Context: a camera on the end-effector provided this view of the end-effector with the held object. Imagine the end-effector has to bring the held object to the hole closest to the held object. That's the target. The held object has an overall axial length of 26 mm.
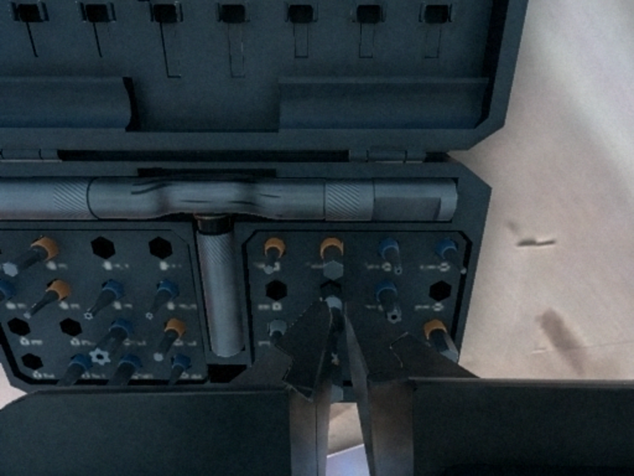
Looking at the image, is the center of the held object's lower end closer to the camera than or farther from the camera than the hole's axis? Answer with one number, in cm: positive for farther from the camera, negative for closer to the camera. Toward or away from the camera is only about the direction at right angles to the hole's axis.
0.05
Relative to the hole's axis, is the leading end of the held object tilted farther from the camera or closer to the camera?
Farther
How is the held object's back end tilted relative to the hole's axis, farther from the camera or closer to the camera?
Closer
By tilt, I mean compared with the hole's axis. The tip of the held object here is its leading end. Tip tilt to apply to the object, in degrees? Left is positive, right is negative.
-3°
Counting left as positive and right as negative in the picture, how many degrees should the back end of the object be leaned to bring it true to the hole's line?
3°
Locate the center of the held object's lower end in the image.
(329, 293)
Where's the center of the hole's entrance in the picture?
(330, 290)
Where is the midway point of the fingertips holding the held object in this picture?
(333, 322)
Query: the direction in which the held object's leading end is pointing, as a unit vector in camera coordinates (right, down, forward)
[-0.03, -0.27, 0.96]
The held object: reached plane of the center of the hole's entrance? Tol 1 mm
Yes
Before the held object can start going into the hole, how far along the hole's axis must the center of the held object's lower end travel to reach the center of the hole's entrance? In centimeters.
0.06 cm
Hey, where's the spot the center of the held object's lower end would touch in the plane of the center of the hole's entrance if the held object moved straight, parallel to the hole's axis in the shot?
(329, 292)
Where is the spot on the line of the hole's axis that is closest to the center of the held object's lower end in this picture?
(330, 291)
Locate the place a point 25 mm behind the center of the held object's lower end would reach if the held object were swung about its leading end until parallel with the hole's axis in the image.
(332, 343)
